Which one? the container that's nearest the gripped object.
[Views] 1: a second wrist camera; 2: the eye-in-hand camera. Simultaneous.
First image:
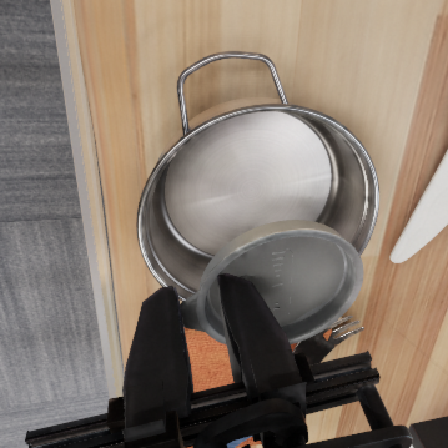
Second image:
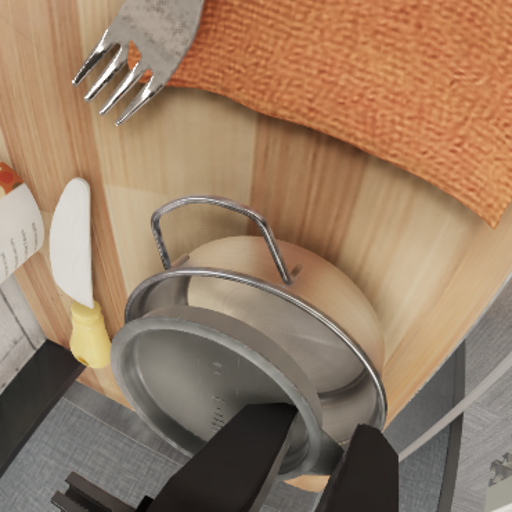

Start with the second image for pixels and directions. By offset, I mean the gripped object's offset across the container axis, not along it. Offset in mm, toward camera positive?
15.7 mm
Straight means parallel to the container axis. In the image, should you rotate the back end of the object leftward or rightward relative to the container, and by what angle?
Rightward, 2°
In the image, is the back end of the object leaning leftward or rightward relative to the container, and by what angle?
Leftward, 2°
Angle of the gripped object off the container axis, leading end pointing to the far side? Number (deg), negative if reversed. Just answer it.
+7
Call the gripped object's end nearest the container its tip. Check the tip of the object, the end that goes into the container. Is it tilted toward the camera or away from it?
Away from it
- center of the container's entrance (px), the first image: (266, 225)
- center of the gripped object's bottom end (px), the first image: (278, 280)
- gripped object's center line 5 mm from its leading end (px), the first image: (281, 290)
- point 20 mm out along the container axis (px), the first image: (279, 255)
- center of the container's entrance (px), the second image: (242, 388)
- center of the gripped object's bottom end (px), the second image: (218, 394)
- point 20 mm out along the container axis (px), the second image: (216, 437)
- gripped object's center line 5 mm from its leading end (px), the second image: (210, 406)
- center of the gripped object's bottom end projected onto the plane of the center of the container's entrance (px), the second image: (239, 358)
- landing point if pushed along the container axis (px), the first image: (269, 258)
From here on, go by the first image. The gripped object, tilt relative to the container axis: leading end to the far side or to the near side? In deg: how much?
near side, 7°
